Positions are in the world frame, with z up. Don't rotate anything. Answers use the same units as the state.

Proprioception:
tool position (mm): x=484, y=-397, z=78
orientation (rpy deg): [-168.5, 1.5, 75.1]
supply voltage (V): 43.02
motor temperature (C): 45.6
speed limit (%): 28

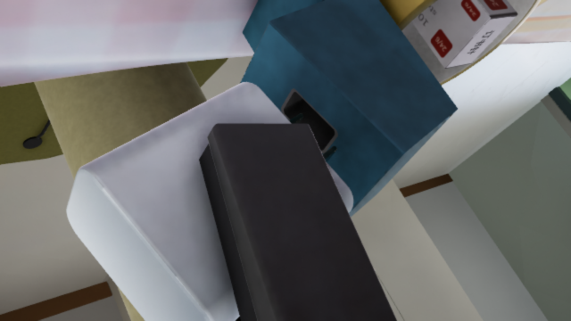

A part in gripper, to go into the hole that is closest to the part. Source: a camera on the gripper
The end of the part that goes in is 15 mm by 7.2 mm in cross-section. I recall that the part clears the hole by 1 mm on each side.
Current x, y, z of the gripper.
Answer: x=484, y=-397, z=78
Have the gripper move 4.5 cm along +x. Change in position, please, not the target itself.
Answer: x=45, y=0, z=0
